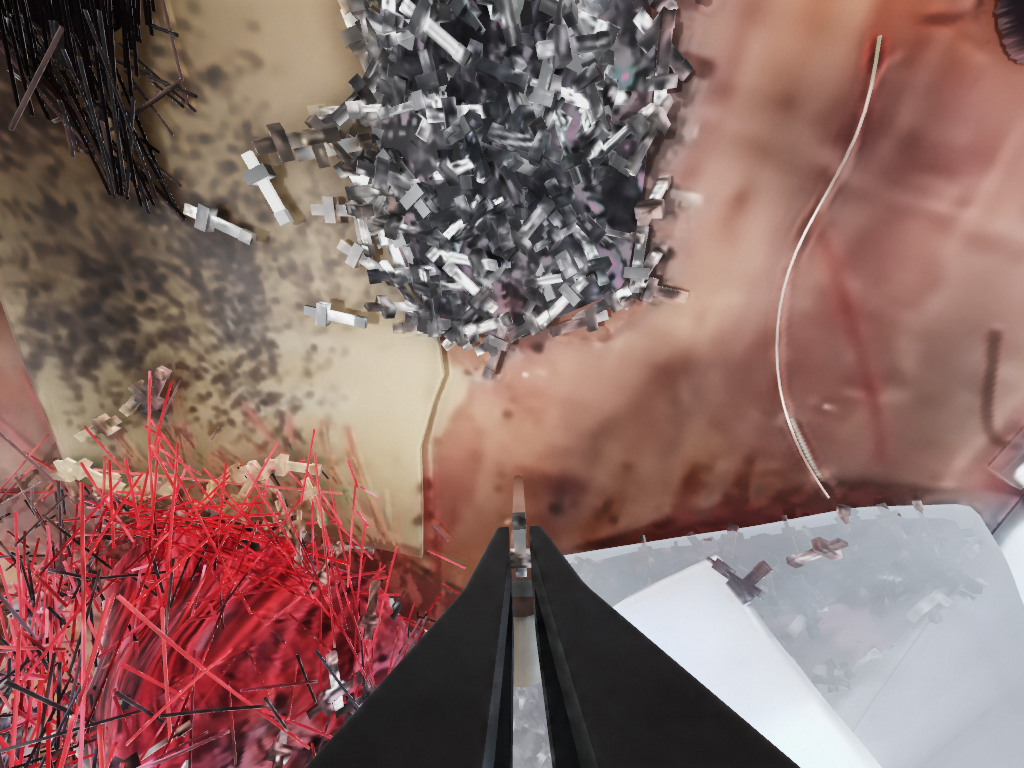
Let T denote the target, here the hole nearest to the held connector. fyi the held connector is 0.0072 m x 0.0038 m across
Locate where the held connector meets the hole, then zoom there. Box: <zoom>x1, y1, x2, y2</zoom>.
<zoom>430, 480, 560, 610</zoom>
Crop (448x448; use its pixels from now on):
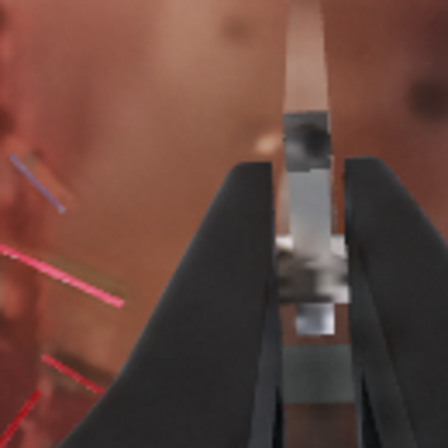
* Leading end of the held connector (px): [314, 328]
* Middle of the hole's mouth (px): [310, 373]
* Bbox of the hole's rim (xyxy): [254, 344, 367, 403]
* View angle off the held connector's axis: 45 degrees
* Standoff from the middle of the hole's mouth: 2.2 mm
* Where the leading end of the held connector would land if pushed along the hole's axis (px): [315, 349]
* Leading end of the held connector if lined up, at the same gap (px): [309, 352]

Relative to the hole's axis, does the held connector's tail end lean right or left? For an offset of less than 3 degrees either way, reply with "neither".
neither

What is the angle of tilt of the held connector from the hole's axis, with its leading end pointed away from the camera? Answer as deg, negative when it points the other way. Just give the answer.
-2

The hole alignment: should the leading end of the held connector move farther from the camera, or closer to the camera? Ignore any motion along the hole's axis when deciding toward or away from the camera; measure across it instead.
Closer

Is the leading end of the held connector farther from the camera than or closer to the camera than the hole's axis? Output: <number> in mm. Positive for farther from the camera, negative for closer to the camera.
2.3
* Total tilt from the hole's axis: 2 degrees
